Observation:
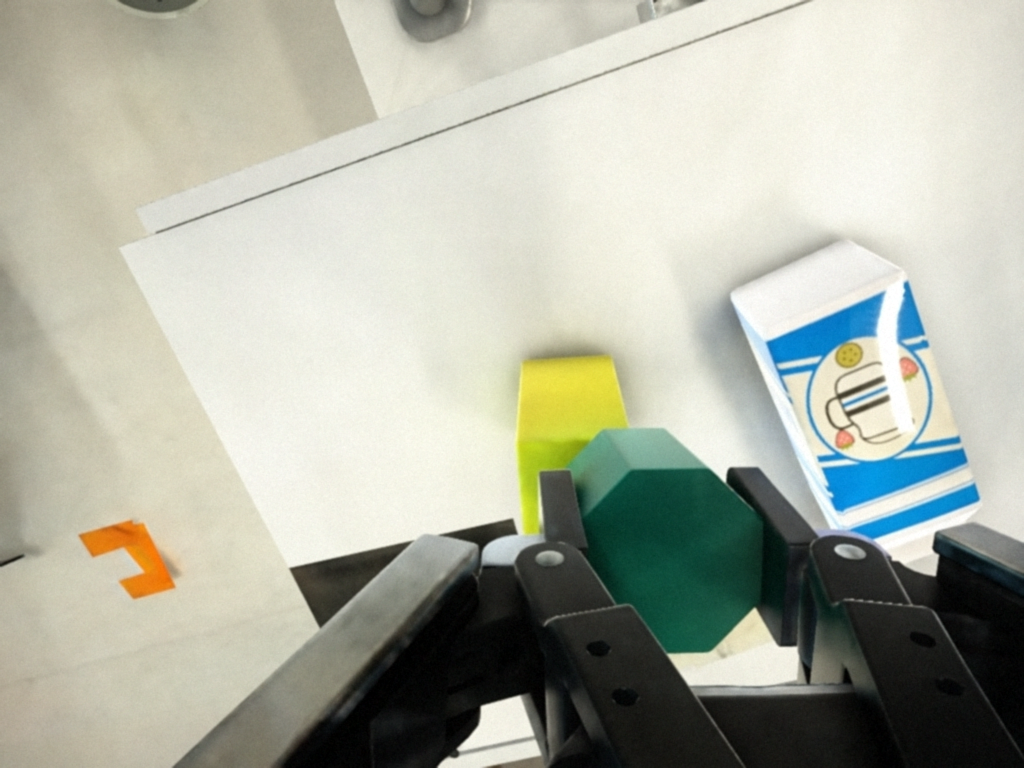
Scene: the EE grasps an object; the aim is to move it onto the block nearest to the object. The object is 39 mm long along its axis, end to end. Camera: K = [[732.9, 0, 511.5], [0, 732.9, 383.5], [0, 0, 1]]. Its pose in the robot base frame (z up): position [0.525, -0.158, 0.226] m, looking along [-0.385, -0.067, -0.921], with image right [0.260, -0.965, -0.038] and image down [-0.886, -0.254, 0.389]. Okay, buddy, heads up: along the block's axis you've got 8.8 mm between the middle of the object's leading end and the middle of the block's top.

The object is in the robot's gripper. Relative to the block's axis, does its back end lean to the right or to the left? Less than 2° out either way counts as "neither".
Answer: right

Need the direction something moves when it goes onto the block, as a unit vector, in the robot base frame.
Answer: [0.00, 0.00, -1.00]

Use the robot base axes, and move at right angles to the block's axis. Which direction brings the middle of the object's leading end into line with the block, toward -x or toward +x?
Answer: -x

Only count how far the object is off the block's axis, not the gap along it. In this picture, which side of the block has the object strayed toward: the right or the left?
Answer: It has strayed toward the right.

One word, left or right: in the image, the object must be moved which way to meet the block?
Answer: left

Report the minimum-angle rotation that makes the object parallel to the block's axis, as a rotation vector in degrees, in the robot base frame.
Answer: [1, -15, 0]

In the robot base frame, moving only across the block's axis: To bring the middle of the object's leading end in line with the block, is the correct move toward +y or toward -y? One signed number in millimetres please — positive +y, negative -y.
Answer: +13.0

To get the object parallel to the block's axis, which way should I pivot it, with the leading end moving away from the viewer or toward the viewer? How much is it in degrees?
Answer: toward, 14.1°

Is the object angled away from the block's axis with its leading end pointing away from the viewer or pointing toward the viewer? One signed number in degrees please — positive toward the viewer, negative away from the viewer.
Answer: -14.1

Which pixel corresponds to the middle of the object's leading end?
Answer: (634, 502)

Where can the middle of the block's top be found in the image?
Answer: (576, 490)

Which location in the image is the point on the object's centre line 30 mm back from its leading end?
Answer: (661, 546)

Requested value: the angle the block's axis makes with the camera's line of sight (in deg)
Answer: 31.2°

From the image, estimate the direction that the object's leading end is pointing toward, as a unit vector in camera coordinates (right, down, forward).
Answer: [-0.02, -0.14, 0.99]

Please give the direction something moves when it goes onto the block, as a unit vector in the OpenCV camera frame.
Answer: [0.04, -0.39, 0.92]

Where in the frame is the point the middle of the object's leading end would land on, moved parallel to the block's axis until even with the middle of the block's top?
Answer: (630, 484)

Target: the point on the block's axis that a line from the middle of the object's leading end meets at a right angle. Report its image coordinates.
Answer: (577, 508)
